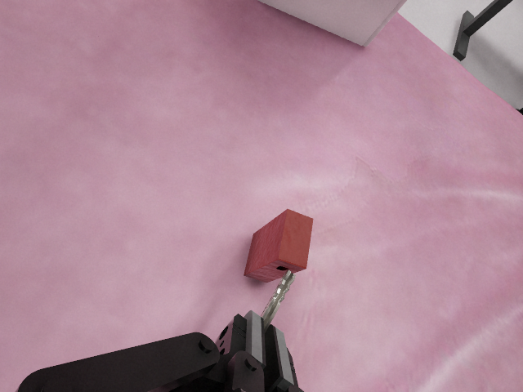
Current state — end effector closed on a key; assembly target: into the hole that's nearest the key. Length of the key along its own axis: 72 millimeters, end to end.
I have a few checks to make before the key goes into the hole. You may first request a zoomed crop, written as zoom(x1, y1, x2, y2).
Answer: zoom(250, 230, 350, 330)
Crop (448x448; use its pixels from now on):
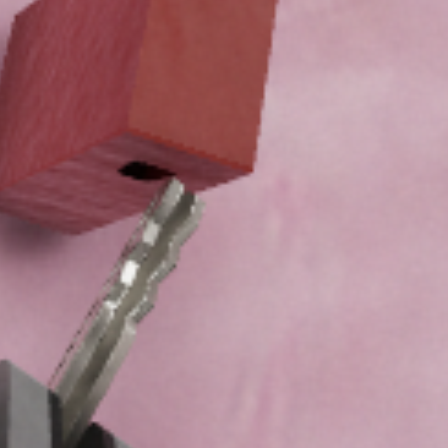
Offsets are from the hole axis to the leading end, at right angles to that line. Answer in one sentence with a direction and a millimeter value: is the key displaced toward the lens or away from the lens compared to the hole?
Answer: It is displaced 7 mm toward the lens.
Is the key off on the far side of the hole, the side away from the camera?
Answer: No
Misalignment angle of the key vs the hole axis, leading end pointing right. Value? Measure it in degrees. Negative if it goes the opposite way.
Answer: 19
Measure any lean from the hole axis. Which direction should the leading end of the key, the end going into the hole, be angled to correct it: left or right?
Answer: left
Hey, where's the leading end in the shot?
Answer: (183, 187)
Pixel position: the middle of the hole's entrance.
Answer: (143, 172)
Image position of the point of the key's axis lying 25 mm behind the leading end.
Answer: (73, 384)
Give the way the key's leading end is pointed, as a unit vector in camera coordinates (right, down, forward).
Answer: [0.51, -0.76, 0.41]
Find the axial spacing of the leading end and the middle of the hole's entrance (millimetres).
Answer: 3 mm
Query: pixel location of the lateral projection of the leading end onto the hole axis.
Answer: (139, 194)
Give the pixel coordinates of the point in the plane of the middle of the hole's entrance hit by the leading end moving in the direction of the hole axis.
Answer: (187, 164)
